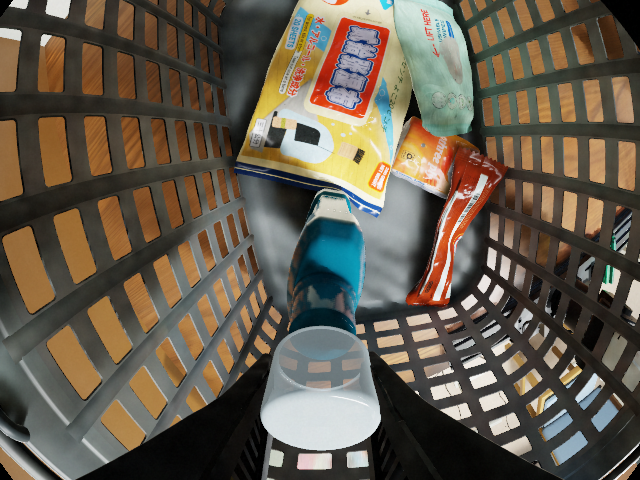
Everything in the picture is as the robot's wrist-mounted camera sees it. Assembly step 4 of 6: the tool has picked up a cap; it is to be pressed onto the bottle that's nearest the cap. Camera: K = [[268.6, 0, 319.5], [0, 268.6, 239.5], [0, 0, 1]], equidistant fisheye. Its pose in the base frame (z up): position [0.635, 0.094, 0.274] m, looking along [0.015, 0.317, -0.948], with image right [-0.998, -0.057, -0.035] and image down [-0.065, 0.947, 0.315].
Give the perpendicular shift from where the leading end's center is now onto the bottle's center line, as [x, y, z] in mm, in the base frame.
[0.1, -1.5, 0.0]

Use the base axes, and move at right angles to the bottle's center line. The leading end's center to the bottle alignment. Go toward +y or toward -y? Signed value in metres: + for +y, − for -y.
-0.002

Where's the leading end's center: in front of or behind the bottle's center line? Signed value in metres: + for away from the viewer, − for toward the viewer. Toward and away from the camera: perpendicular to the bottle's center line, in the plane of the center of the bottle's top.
0.002

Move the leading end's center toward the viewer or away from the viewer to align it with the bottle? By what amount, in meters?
0.002 m toward

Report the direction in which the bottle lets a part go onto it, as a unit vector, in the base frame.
[0.00, 0.00, -1.00]

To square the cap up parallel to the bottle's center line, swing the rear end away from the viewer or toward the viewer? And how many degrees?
0°

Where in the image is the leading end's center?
(321, 361)

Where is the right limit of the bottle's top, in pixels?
(356, 338)

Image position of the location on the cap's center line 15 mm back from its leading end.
(320, 395)

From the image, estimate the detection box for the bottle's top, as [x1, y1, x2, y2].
[288, 310, 356, 361]

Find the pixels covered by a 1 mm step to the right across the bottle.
2.7

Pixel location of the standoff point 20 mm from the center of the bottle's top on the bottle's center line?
(320, 376)

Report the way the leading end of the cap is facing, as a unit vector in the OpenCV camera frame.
[0.02, -0.32, 0.95]

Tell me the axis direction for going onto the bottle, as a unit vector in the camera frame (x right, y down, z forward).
[0.04, -0.32, 0.95]

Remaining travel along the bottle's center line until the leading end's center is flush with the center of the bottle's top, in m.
0.012 m

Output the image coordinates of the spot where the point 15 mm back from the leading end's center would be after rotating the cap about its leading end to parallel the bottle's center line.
(320, 394)

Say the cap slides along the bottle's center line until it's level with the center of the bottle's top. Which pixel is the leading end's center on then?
(322, 340)
